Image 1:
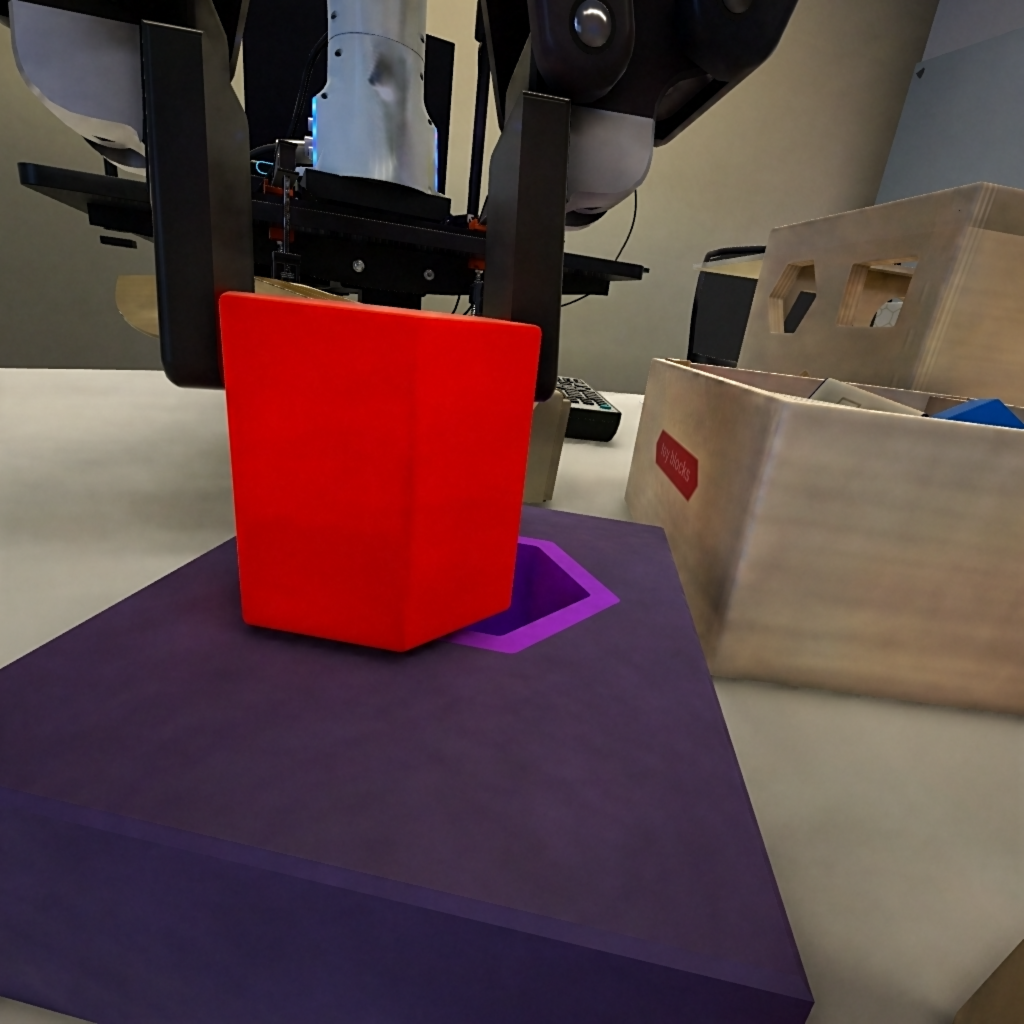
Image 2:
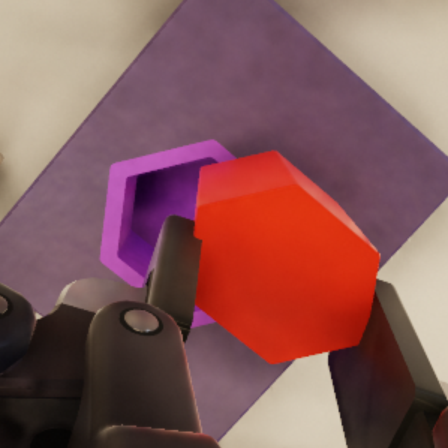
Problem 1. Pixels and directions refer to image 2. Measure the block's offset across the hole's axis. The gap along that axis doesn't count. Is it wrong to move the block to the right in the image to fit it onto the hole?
Yes
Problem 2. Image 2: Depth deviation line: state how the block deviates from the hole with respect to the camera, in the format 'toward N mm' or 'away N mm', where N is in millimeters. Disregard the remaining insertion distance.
toward 4.2 mm
